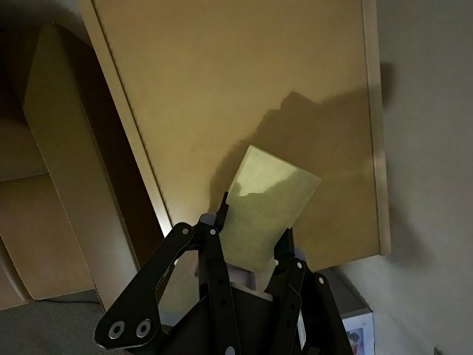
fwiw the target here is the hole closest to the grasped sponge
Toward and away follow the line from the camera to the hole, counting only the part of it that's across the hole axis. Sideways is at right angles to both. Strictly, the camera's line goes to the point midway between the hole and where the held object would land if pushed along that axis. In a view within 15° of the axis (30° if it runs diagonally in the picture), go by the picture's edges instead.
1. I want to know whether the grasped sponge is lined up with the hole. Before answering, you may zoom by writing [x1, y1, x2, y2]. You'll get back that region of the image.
[110, 140, 320, 350]
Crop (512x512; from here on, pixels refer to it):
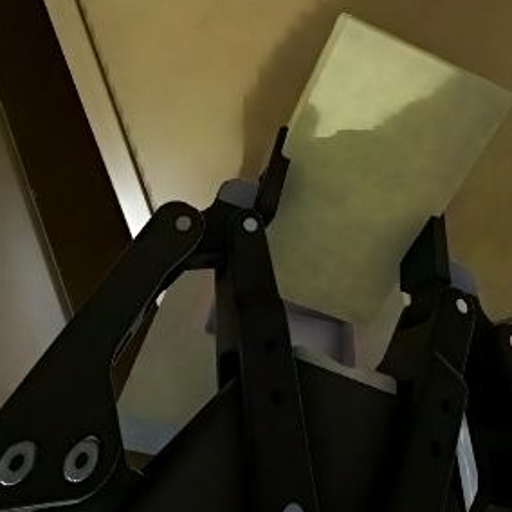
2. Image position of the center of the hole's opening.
(284, 319)
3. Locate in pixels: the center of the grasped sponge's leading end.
(297, 284)
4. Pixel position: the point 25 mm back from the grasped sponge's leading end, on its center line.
(321, 240)
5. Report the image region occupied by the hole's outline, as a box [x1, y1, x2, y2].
[203, 274, 355, 368]
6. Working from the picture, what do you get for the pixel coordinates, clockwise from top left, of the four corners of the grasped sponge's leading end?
(231, 240), (359, 287), (368, 331), (220, 279)
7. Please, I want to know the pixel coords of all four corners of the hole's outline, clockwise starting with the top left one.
(220, 274), (351, 308), (355, 368), (203, 332)
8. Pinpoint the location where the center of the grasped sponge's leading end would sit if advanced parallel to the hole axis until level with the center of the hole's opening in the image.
(277, 322)
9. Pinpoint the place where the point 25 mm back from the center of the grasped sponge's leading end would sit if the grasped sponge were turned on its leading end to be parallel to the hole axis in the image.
(315, 247)
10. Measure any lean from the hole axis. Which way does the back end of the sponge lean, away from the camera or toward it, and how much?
Away from the camera, 13 degrees.
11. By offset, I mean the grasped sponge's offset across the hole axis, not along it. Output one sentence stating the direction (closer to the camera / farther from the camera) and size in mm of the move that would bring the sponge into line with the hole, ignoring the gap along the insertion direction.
Move it 3.4 mm farther from the camera.
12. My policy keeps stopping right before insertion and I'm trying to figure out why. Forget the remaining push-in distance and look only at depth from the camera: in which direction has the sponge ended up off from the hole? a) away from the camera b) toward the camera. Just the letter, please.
b
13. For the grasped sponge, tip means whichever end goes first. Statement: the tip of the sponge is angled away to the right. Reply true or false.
false
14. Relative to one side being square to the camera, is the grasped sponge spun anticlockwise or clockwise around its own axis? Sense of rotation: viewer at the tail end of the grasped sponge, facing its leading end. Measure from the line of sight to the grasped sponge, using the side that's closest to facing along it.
Anticlockwise
